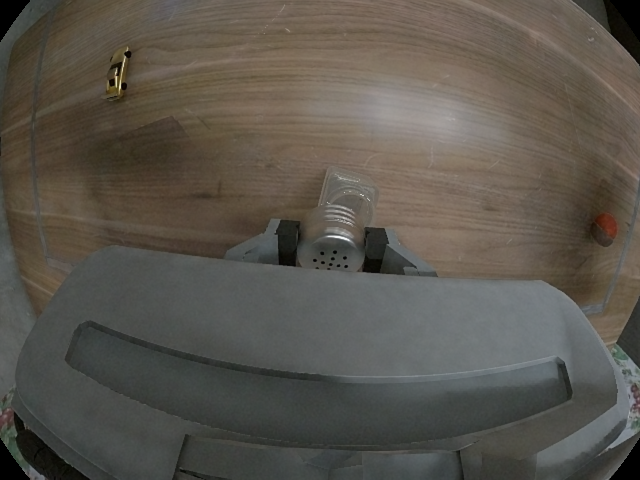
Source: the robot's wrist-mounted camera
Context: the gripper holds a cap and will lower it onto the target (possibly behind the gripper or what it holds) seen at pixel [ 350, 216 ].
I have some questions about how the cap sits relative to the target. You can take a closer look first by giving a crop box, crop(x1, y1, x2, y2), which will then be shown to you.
crop(250, 130, 420, 300)
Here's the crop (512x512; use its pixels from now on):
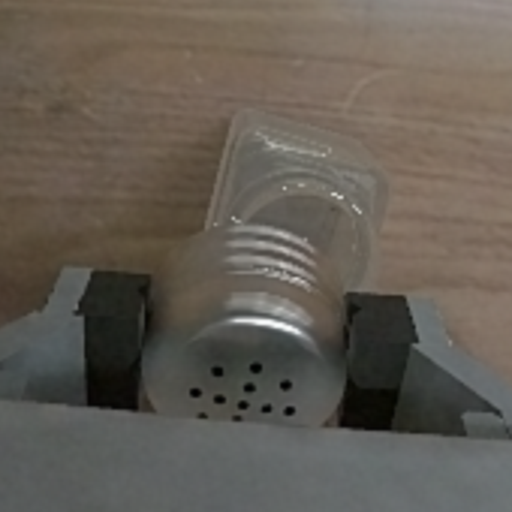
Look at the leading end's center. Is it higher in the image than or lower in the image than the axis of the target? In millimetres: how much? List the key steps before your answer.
Leading end at [246, 306], target at [301, 261]
Gap along the axis ≈ 16.6 mm
Pushed straight on, it lands at [247, 279]
Its miss has a component of 19.3 px toward the bottom of the picture
Scale that way ≈ 5.22 px/mm
Offset = 19.3 / 5.22 = 3.7 mm
Answer: 3.7 mm lower
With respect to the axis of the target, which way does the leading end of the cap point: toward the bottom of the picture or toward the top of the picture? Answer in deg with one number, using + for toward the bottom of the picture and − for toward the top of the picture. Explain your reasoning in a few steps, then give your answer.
Leading end at [246, 306]
20 mm back along its center line: [243, 392]
If it were straight, that would be at [244, 348]
The difference has a component of 48.0 px toward the bottom of the picture
At about 6.43 px/mm, that's 48.0 / 6.43 = 7.5 mm
Its tail end leans asin(7.5 / 20) = 22° that way, so its leading end points toward the top of the picture
Answer: -22
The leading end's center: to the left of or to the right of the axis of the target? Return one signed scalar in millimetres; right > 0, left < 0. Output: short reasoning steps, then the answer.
Leading end at [246, 306], target at [301, 261]
Gap along the axis ≈ 16.6 mm
Pushed straight on, it lands at [247, 279]
Its miss has a component of 53.2 px left
Scale that way ≈ 5.39 px/mm
Offset = 53.2 / 5.39 = 9.9 mm
Answer: -9.9
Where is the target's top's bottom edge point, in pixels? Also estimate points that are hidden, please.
[298, 338]
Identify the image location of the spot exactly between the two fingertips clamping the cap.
[245, 313]
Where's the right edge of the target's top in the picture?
[382, 263]
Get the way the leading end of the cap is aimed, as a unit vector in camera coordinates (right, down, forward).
[0.06, -0.66, 0.75]
